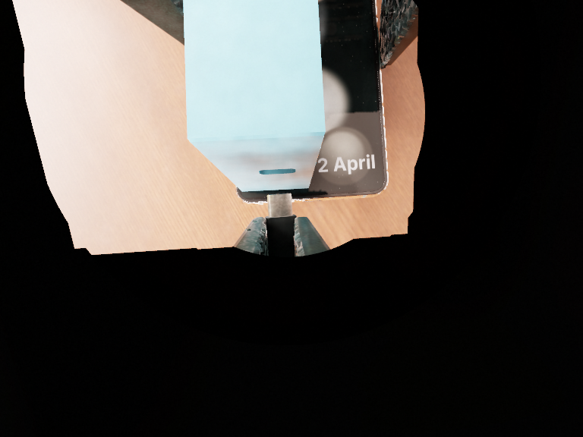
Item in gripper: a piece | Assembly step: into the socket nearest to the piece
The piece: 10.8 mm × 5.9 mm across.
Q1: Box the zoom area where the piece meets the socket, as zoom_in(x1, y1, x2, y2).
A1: zoom_in(210, 150, 360, 300)
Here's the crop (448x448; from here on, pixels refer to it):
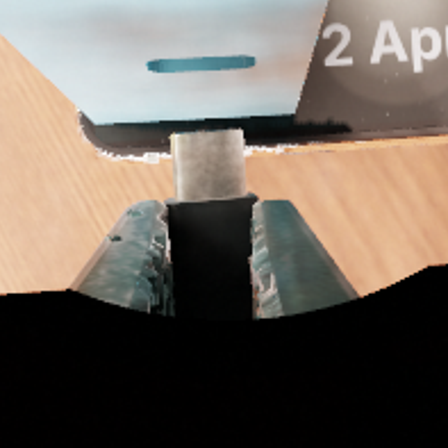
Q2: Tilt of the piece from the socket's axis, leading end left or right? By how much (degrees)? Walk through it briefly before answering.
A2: Leading end at [206, 131]
20 mm back along its center line: [217, 305]
If it were straight, that would be at [215, 310]
The difference has a component of 3.1 px right
At about 8.88 px/mm, that's 3.1 / 8.88 = 0.3 mm
Its rear end leans asin(0.3 / 20) = 1° that way, so its leading end points left
Answer: 1 degree left
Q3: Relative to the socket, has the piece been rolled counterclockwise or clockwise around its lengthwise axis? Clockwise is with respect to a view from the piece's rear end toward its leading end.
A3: Clockwise
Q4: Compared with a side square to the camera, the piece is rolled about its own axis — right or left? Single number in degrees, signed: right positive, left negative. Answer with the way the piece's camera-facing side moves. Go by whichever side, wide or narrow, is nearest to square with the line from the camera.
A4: 8
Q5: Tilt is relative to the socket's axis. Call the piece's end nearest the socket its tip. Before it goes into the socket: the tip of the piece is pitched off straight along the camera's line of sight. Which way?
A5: Toward the lens
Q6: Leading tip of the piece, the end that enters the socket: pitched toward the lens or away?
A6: Toward the lens
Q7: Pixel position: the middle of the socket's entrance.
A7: [201, 64]
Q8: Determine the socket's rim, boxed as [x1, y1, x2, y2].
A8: [145, 55, 256, 72]
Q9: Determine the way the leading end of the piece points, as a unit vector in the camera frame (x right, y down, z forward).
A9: [-0.06, -0.99, -0.15]
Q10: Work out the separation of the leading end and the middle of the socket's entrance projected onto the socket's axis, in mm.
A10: 8.0
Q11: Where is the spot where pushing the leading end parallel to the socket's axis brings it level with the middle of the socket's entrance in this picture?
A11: [203, 60]
